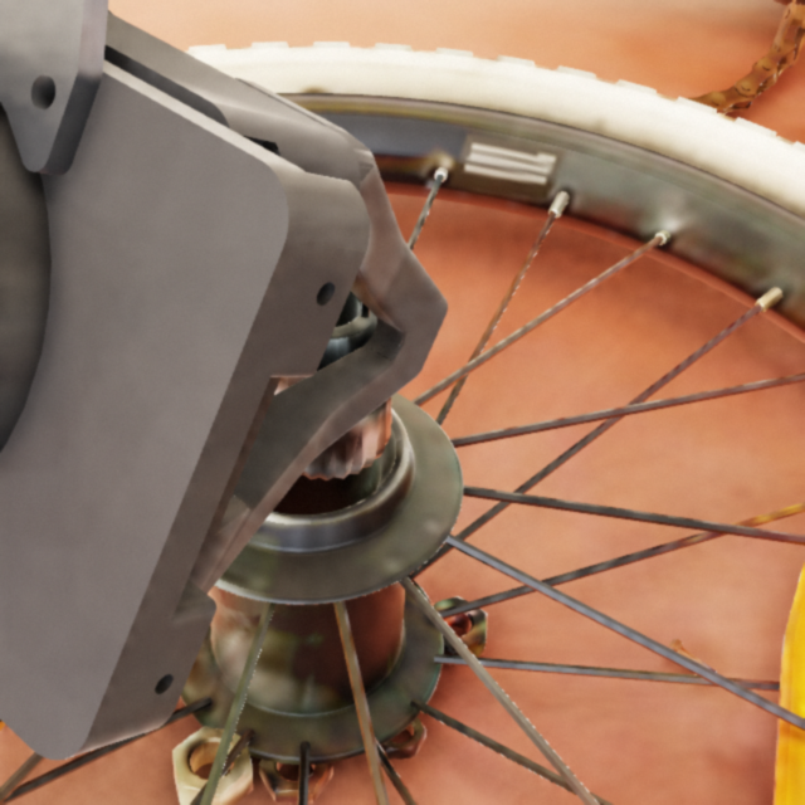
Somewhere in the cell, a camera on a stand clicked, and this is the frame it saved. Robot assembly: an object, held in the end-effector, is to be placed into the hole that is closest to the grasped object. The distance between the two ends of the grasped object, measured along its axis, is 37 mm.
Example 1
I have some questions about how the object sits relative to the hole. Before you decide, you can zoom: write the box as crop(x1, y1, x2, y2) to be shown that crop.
crop(190, 250, 580, 640)
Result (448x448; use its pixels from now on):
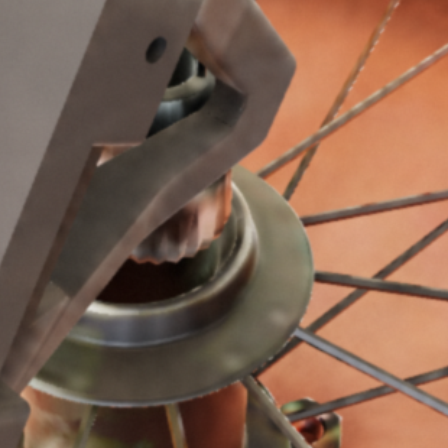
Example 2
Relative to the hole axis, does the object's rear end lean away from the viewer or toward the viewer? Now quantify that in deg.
Away, 1°
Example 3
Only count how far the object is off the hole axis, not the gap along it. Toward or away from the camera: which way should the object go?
Away from the camera
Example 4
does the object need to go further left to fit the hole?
yes
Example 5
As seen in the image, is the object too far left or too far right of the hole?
Too far right
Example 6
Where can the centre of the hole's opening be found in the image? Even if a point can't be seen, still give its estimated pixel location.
[131, 222]
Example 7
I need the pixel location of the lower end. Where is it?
[154, 217]
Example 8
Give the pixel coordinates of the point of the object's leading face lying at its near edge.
[155, 269]
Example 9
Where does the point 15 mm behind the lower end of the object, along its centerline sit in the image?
[155, 145]
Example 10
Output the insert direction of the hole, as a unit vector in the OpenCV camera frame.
[-0.04, 0.73, 0.68]
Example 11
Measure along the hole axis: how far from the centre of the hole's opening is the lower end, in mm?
3 mm
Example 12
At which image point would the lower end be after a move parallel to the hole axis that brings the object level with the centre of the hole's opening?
[154, 229]
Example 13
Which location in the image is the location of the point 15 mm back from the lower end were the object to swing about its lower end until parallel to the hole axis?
[154, 146]
